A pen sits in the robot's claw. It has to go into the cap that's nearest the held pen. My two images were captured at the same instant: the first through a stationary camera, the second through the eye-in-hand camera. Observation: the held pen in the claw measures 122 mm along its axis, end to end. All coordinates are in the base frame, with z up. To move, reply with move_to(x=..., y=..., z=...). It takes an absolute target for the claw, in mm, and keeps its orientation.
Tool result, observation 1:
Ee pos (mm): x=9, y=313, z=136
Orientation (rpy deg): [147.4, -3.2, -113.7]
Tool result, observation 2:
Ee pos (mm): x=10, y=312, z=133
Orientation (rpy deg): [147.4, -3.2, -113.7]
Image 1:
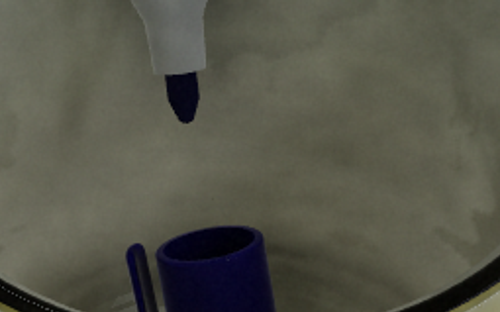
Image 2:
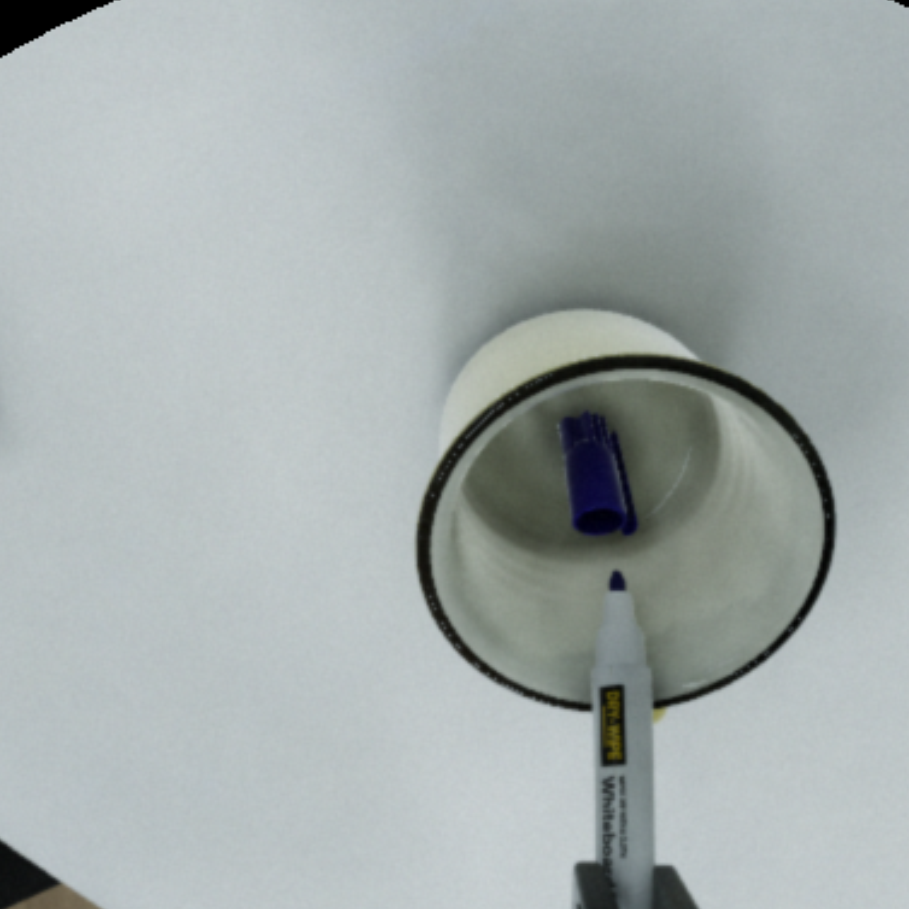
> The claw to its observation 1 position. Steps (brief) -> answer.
Now at x=10, y=312, z=133
Move by x=-1, y=1, z=3
x: 10 - 1 = 9
y: 312 + 1 = 313
z: 133 + 3 = 136
Answer: move_to(x=9, y=313, z=136)
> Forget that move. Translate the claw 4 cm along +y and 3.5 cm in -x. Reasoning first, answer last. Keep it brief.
Now at x=10, y=312, z=133
Move by x=-35, y=40, z=0
x: 10 - 35 = -25
y: 312 + 40 = 352
z: 133 + 0 = 133
Answer: move_to(x=-25, y=352, z=133)
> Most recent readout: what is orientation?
[147.4, -3.2, -113.7]
